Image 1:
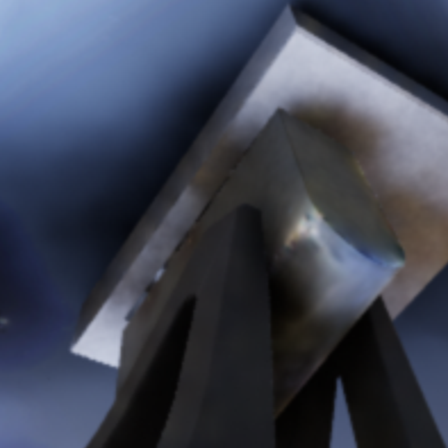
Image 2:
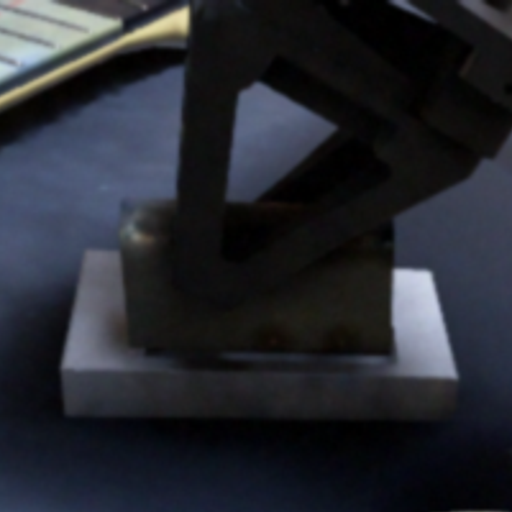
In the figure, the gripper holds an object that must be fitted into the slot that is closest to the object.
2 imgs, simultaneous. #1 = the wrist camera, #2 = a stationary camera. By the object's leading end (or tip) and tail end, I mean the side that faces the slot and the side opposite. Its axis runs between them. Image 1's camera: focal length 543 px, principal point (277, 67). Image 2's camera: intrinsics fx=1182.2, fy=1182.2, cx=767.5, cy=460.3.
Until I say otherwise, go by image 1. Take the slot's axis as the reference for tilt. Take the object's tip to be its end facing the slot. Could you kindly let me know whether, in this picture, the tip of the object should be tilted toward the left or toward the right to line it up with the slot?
The tip should be tilted toward the right.
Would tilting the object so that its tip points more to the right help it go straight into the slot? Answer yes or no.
yes
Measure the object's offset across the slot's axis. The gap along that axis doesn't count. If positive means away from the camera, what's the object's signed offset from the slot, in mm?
-2.4 mm
